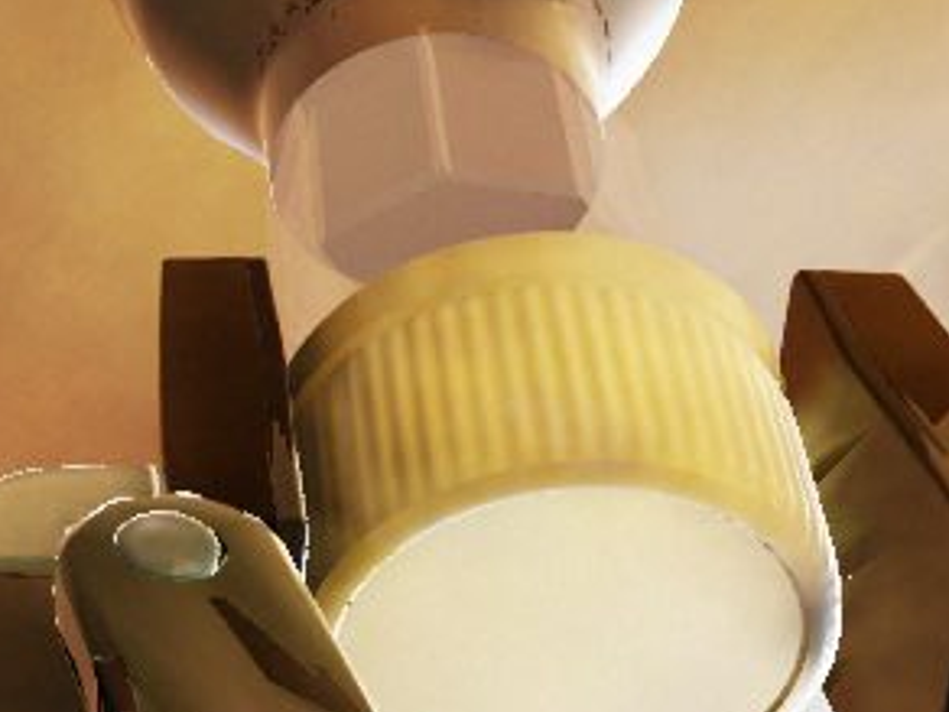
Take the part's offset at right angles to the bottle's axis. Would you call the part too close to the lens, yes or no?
Yes

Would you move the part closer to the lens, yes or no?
No

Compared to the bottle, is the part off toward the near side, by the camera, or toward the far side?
Toward the near side, 3.6 mm.

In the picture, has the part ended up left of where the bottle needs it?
No

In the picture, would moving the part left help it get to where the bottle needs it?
Yes

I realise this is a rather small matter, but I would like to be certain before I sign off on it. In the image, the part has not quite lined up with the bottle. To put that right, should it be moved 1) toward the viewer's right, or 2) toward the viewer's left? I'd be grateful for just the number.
2
